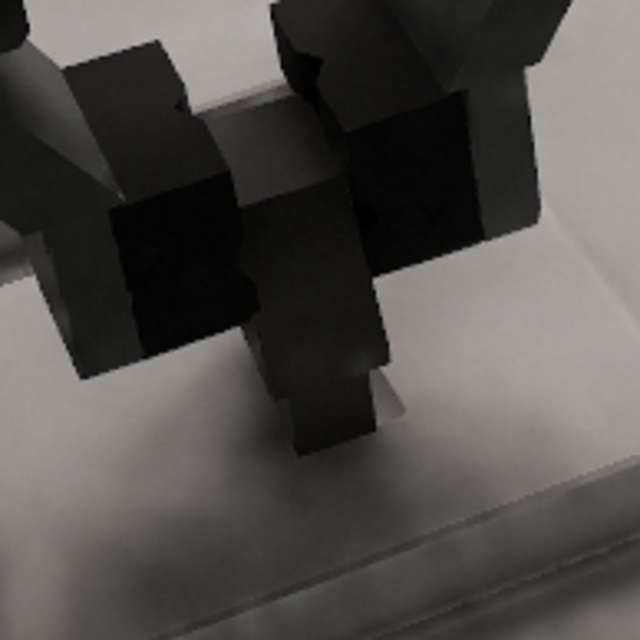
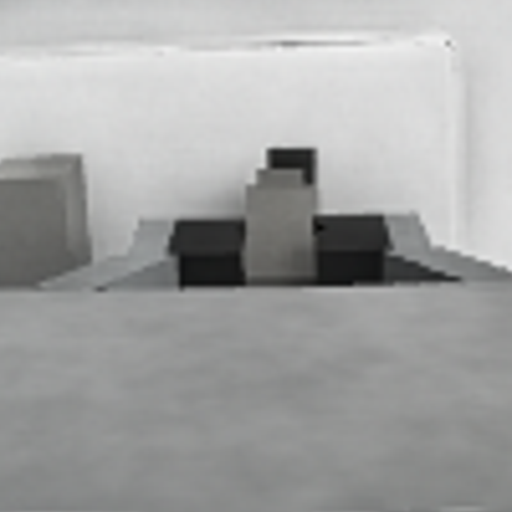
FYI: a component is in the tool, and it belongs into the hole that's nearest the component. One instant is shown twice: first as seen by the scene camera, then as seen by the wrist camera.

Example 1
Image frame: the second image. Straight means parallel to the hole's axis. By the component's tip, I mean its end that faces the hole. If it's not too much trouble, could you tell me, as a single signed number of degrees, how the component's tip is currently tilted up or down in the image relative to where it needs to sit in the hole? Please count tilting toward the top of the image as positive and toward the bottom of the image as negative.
+10°

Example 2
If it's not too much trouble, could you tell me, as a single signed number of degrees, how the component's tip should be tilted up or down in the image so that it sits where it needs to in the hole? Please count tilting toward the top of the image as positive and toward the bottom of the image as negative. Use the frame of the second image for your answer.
-10°

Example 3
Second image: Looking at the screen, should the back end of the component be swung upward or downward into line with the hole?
upward

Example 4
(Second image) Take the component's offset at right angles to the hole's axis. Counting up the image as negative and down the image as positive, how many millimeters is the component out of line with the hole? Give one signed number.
+1.8 mm

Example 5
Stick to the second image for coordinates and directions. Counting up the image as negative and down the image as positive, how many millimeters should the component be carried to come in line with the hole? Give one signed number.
-1.8 mm

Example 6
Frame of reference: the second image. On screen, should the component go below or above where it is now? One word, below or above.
above

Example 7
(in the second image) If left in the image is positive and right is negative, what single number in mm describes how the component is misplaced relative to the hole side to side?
+2.2 mm

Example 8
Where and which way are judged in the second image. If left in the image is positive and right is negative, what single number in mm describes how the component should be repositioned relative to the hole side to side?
-2.2 mm

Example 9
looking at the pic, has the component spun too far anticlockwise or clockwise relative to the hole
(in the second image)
clockwise
